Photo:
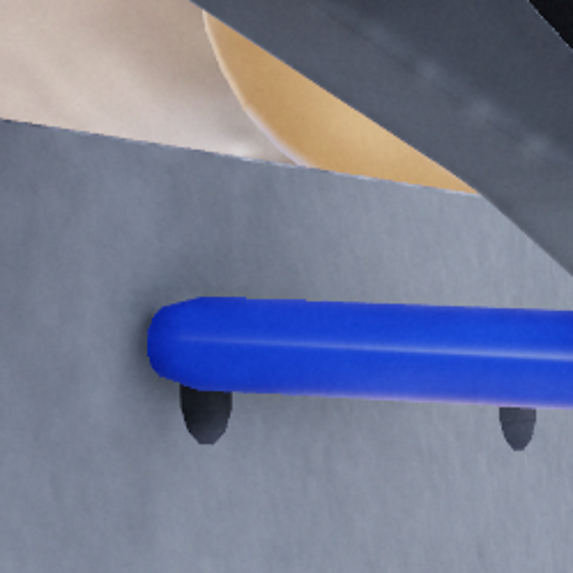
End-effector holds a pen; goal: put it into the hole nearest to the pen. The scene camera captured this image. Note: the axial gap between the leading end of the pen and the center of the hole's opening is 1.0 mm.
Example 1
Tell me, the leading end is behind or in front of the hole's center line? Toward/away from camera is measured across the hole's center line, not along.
In front
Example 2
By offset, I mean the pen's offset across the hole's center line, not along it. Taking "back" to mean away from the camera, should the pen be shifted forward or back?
back
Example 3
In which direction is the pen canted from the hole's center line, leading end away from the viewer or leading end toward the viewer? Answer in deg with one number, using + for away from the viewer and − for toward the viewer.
0.6
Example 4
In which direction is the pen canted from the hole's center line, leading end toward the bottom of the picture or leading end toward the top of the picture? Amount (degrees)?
Up, 4.1 deg
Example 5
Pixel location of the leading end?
(165, 341)
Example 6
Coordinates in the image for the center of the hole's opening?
(206, 394)
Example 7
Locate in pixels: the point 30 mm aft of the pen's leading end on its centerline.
(488, 356)
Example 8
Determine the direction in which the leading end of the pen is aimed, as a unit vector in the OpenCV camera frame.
[-0.86, -0.01, 0.52]
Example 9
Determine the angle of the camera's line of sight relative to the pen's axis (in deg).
58.2 deg
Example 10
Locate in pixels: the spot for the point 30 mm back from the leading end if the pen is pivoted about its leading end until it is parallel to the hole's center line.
(490, 329)
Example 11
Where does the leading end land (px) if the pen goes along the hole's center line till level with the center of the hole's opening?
(155, 342)
